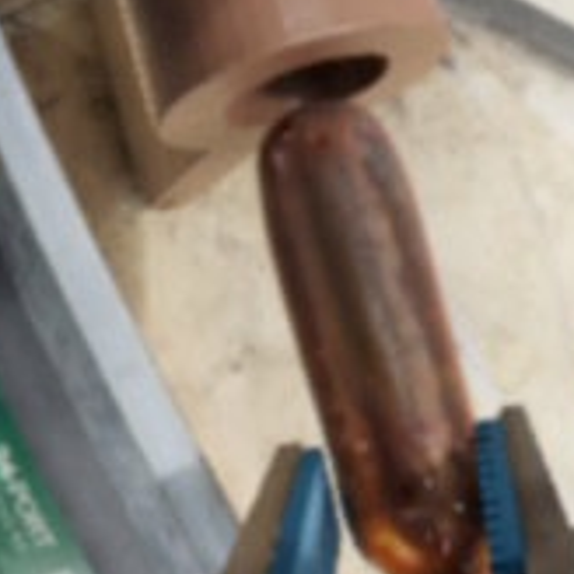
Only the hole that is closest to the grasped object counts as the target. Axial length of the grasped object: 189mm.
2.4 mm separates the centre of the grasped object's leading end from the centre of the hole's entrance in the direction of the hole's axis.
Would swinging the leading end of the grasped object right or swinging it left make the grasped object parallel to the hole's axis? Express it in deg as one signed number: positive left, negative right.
3
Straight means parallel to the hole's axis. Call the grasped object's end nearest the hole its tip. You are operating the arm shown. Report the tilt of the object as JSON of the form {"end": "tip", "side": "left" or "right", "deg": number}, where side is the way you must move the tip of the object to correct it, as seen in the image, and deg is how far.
{"end": "tip", "side": "left", "deg": 3}
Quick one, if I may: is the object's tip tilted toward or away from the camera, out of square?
Away
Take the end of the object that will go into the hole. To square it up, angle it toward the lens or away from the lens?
Toward the lens
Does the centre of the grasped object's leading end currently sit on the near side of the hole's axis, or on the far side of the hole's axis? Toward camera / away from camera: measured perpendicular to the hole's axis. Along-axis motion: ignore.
Far side
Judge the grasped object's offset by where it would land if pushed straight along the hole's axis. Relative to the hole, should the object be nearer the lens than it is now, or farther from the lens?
Nearer
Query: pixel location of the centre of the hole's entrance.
(306, 92)
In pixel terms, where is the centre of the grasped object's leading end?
(310, 114)
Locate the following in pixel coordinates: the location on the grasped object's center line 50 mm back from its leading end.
(390, 399)
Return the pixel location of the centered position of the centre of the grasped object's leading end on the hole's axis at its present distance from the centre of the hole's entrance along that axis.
(310, 106)
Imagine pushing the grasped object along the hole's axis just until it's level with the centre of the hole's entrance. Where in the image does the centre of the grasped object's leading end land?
(306, 101)
